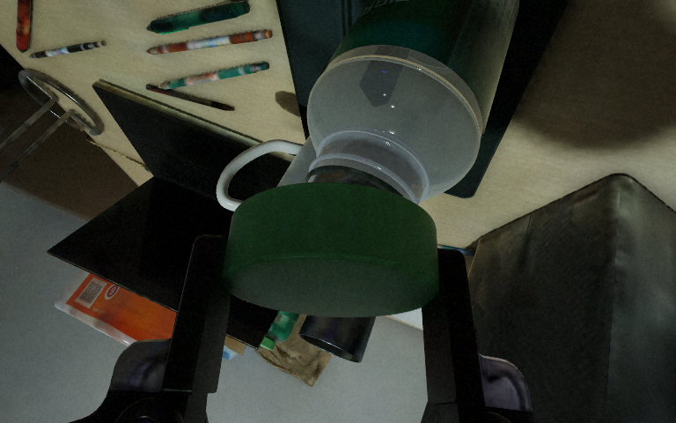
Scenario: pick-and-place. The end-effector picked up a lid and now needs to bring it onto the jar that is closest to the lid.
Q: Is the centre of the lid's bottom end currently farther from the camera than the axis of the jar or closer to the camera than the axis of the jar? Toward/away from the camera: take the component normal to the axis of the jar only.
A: closer
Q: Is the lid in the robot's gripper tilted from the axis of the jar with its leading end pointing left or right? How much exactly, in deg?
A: 19 degrees left
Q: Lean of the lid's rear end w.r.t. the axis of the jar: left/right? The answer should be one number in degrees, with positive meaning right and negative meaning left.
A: 19
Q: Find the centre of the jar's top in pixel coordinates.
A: [356, 205]
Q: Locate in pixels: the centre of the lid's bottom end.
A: [333, 235]
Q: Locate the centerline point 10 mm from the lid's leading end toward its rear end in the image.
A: [331, 266]
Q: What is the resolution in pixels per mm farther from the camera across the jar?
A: 1.1
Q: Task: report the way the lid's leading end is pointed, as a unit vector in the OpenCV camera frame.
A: [0.05, -0.88, 0.47]
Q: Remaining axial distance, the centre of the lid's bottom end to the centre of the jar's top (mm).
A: 29.9 mm
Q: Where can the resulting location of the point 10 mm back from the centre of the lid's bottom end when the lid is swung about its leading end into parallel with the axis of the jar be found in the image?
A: [320, 264]
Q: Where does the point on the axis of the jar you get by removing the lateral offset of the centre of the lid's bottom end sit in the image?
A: [328, 268]
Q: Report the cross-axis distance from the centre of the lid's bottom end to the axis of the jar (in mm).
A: 32.2
